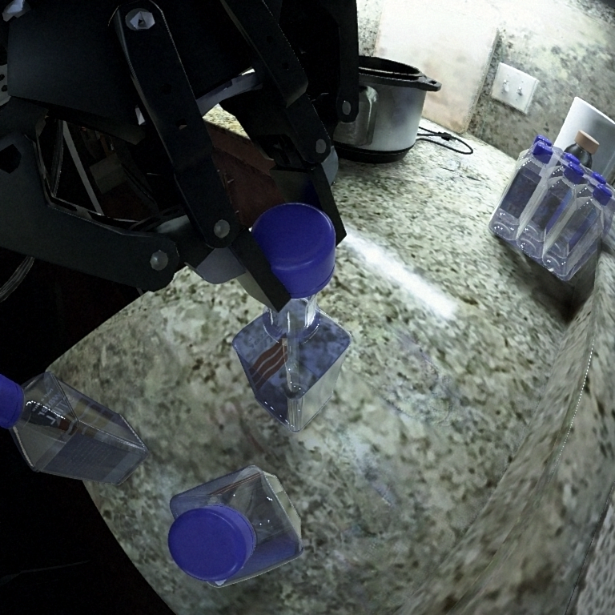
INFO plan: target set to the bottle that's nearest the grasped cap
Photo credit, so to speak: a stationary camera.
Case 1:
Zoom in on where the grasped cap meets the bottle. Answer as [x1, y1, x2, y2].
[190, 220, 410, 440]
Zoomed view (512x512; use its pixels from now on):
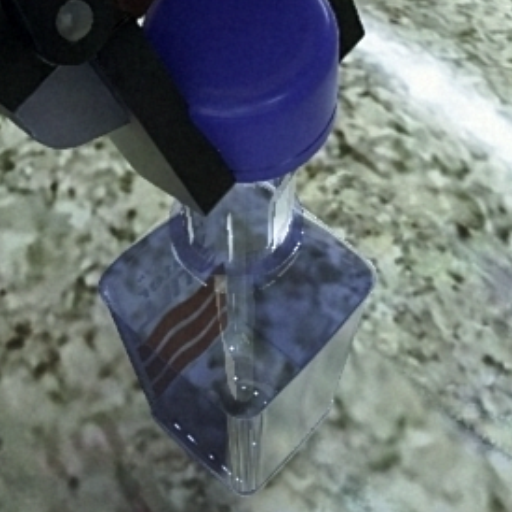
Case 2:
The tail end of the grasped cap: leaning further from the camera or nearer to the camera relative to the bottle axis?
Nearer
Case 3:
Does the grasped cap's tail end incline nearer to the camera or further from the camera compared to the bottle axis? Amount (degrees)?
11° nearer
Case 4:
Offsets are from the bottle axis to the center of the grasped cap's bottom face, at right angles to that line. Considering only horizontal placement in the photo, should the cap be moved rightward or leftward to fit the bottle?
It should be moved leftward.
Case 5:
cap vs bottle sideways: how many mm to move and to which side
2.6 mm, left
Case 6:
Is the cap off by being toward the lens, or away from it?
Toward the lens, 5.7 mm.
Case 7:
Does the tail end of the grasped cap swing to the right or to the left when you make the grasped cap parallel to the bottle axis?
Right
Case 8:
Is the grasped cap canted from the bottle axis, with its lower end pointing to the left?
No
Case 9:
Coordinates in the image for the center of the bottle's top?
[235, 164]
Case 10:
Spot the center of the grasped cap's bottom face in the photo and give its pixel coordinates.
[248, 101]
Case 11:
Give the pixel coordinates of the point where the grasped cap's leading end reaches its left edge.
[160, 106]
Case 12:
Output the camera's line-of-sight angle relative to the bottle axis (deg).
37
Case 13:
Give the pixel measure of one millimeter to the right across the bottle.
4.7
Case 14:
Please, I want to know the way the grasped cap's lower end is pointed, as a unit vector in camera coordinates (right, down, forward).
[0.06, 0.38, 0.92]
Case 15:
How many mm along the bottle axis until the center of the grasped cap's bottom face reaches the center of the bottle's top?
26.0 mm
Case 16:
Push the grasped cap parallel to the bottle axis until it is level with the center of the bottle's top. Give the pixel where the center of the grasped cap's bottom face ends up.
[247, 186]
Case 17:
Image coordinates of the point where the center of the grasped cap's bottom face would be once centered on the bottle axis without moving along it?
[233, 78]
